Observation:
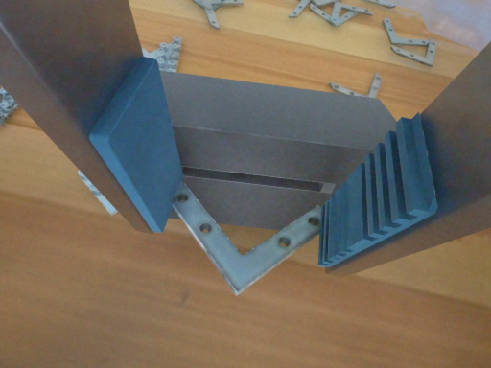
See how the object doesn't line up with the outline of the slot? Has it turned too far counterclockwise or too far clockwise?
clockwise

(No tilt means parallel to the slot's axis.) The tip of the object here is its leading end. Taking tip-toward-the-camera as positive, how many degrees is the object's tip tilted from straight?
3 degrees

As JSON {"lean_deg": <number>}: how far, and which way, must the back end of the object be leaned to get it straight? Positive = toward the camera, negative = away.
{"lean_deg": 3}

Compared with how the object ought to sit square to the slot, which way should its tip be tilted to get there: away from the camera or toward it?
Away from the camera

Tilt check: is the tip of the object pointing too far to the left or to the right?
right
